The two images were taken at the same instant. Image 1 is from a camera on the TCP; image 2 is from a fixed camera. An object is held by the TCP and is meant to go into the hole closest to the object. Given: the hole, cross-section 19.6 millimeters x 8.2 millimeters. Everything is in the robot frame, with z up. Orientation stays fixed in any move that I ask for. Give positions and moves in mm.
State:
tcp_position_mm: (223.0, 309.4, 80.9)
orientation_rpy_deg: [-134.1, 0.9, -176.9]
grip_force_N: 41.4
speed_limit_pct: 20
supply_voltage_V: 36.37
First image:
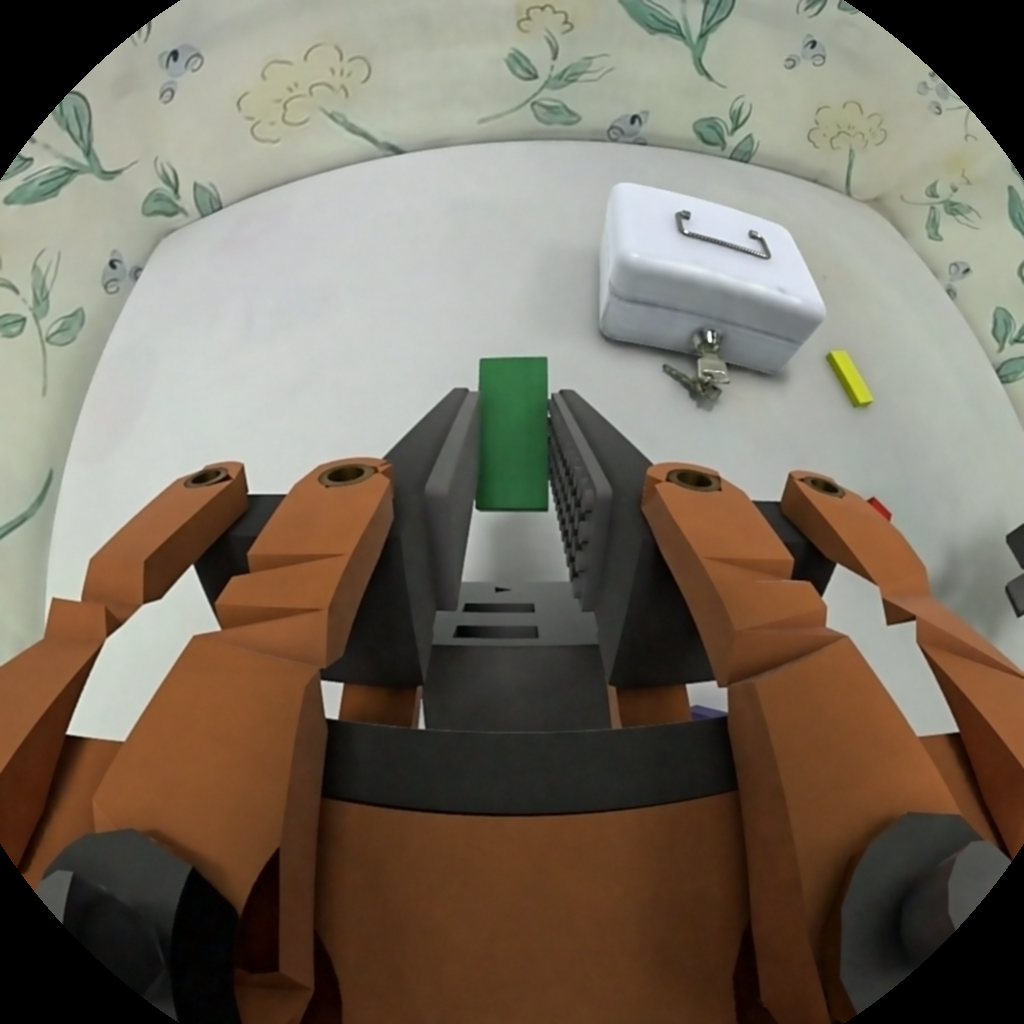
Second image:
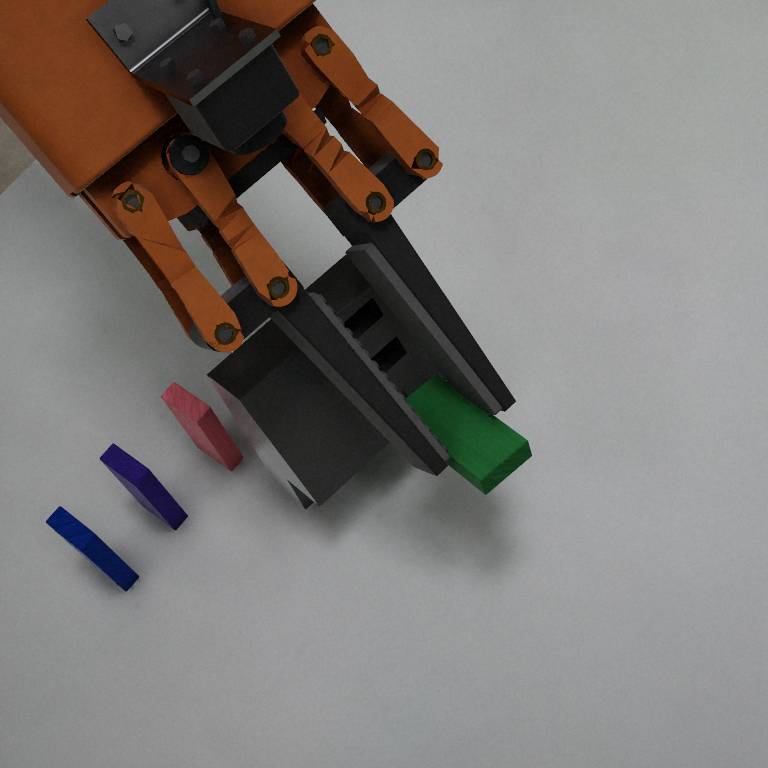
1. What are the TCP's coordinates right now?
(223.0, 309.4, 80.9)
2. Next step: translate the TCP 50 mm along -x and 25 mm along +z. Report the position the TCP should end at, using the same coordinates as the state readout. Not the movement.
(173.0, 309.4, 105.9)
